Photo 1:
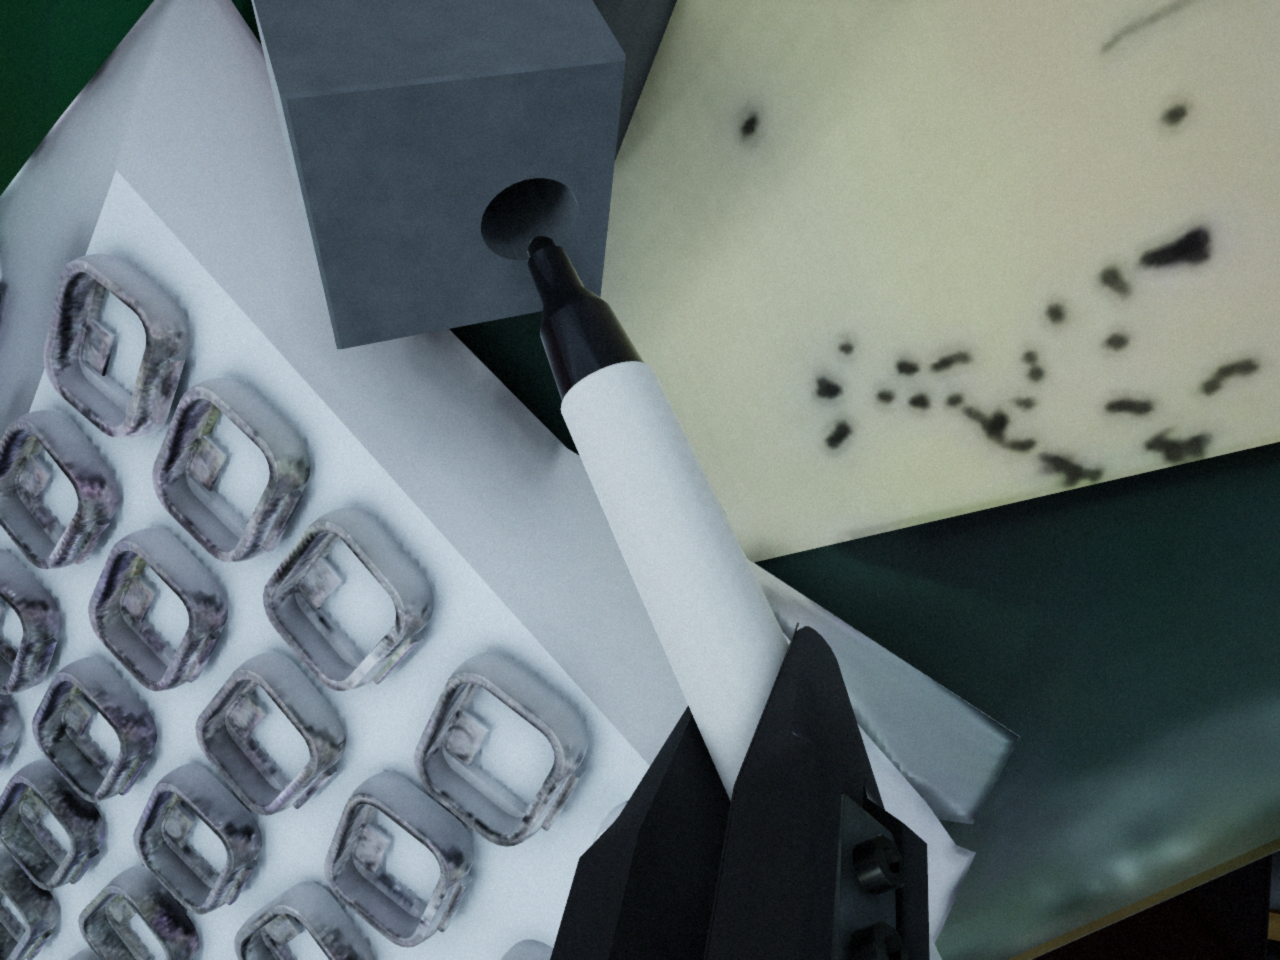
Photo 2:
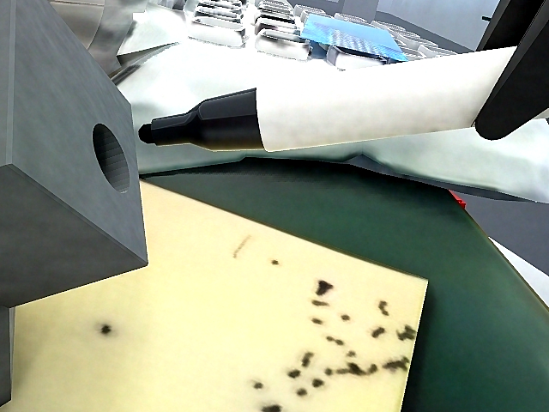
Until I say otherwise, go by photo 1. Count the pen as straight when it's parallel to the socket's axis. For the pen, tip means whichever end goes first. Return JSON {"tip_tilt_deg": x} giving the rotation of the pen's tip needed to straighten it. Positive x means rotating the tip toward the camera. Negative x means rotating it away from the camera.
{"tip_tilt_deg": -11}

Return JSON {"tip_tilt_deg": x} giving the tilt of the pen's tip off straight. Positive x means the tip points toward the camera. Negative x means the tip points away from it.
{"tip_tilt_deg": 11}

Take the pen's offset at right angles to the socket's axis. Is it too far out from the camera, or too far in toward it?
Too far in toward the camera, 3.6 mm.

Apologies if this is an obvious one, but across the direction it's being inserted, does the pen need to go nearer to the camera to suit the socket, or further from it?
further
